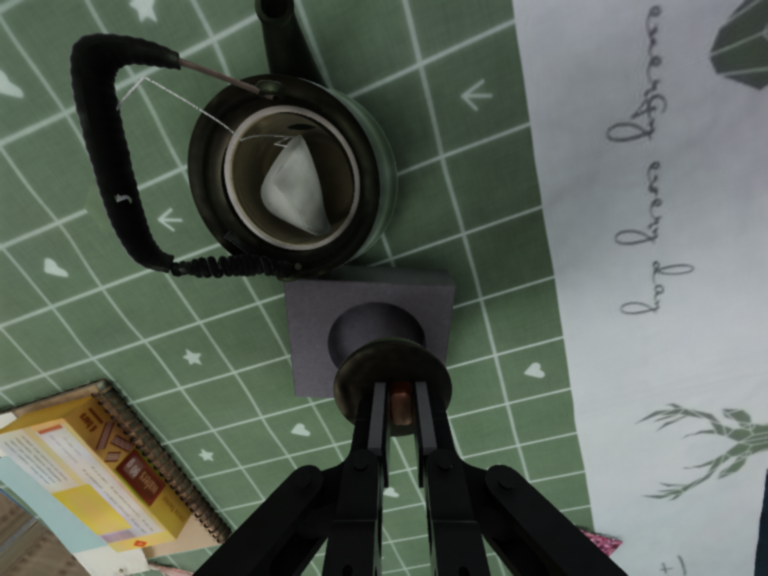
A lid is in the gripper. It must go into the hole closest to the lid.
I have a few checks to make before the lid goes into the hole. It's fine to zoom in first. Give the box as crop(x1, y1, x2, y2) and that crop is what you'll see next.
crop(270, 230, 530, 490)
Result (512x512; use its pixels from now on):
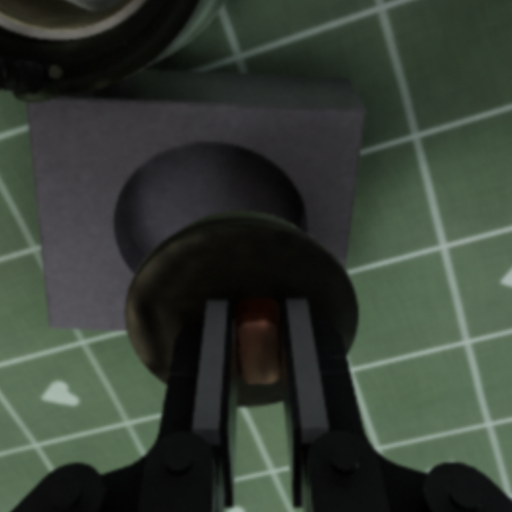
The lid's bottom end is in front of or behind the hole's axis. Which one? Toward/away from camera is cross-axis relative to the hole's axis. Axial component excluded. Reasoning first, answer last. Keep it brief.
Leading end at x=240, y=286, hole at x=210, y=230
Gap along the axis ≈ 22.9 mm
Pushed straight in, it lands at x=241, y=239
Its miss has a component of 7.3 px away from the viewer
Scale that way ≈ 2.74 px/mm
Offset = 7.3 / 2.74 = 2.7 mm
=> Behind
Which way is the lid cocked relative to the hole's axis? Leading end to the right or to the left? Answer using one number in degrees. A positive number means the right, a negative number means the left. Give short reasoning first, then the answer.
Leading end at x=240, y=286
20 mm back along its center line: x=241, y=341
If it were straight, that would be at x=240, y=339
The difference has a component of 1.1 px to the right
At about 4.12 px/mm, that's 1.1 / 4.12 = 0.3 mm
Its tail end leans asin(0.3 / 20) = 1° that way, so its leading end points to the left
=> -1
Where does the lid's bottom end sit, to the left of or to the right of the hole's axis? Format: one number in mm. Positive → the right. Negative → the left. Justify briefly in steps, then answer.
Leading end at x=240, y=286, hole at x=210, y=230
Gap along the axis ≈ 22.9 mm
Pushed straight in, it lands at x=241, y=239
Its miss has a component of 31.3 px to the right
Scale that way ≈ 3.2 px/mm
Offset = 31.3 / 3.2 = 9.8 mm
=> +9.8
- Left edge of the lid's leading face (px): x=151, y=282
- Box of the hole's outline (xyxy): [113, 142, 306, 308]
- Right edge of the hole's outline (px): x=307, y=235
